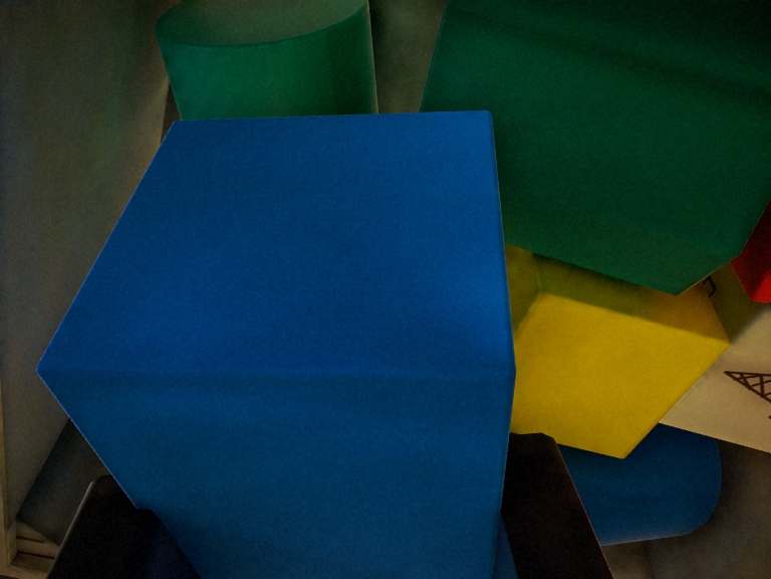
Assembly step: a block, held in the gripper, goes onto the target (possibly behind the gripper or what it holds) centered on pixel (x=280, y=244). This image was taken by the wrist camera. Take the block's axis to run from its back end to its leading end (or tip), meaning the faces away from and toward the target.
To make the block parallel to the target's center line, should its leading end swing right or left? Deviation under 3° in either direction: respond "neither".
neither
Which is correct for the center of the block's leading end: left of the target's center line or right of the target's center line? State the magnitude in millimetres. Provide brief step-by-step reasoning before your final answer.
Leading end at (360, 329), target at (280, 244)
Gap along the axis ≈ 20.6 mm
Pushed straight on, it lands at (373, 231)
Its miss has a component of 88.1 px right
Scale that way ≈ 6.82 px/mm
Offset = 88.1 / 6.82 = 12.9 mm
=> right, 12.9 mm
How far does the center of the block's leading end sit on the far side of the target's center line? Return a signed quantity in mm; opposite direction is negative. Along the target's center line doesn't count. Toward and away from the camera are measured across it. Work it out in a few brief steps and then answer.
Leading end at (360, 329), target at (280, 244)
Gap along the axis ≈ 20.6 mm
Pushed straight on, it lands at (373, 231)
Its miss has a component of 33.8 px towards the camera
Scale that way ≈ 5.43 px/mm
Offset = 33.8 / 5.43 = 6.2 mm
=> -6.2
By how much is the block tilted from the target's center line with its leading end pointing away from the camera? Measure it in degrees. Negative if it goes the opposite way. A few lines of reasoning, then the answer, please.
If it were straight, the block would be seen about 44° from end-on
It's seen about 49° from end-on
Its back end leans 49 - 44 = 5° away from the camera, so its leading end points towards the camera
=> -5
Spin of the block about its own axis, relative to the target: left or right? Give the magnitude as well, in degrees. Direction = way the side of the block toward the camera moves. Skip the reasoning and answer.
right, 1°
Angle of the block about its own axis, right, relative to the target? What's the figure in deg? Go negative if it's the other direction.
1
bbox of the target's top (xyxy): [202, 44, 339, 377]
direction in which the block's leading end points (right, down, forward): [0.06, -0.71, 0.70]
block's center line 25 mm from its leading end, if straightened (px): (336, 518)
